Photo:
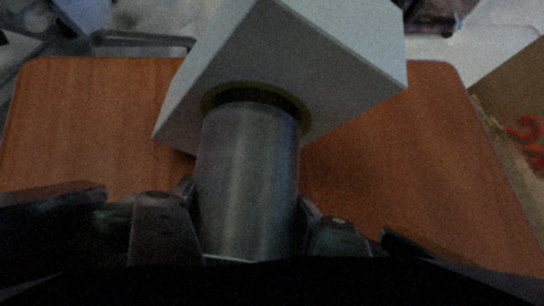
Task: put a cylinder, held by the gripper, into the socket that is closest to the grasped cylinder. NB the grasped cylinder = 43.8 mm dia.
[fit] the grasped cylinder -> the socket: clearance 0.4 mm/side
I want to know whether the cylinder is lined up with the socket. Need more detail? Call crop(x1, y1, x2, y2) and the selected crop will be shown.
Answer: crop(150, 10, 430, 290)
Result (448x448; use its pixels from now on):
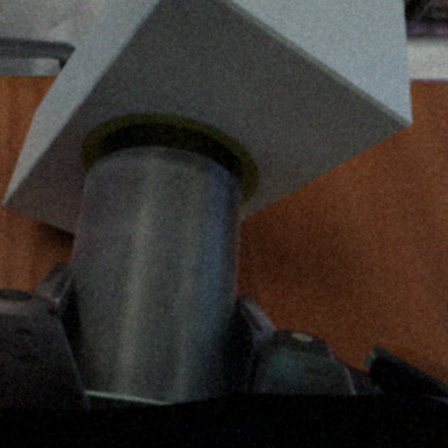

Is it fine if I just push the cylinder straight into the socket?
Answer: No. Tilt the cylinder's rear end 3.5° left, pivoting on its leading end. Shift the cylinder 2.5 mm farther from the camera. Then slide it straight in.

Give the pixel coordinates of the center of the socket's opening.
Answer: (169, 173)

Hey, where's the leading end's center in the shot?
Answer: (164, 192)

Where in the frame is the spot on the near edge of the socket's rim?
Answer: (178, 125)

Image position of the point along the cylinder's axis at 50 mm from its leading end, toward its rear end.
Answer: (142, 370)

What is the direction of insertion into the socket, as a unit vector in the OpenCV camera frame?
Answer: [0.14, -0.87, 0.48]

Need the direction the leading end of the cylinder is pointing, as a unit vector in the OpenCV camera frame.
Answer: [0.08, -0.88, 0.47]

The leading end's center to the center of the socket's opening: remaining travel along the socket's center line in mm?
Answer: 8.6 mm

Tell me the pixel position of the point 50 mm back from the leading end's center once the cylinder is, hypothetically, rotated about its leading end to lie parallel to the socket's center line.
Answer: (130, 368)

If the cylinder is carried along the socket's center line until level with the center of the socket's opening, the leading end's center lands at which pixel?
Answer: (169, 168)

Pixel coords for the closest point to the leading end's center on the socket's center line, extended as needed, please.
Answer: (164, 197)
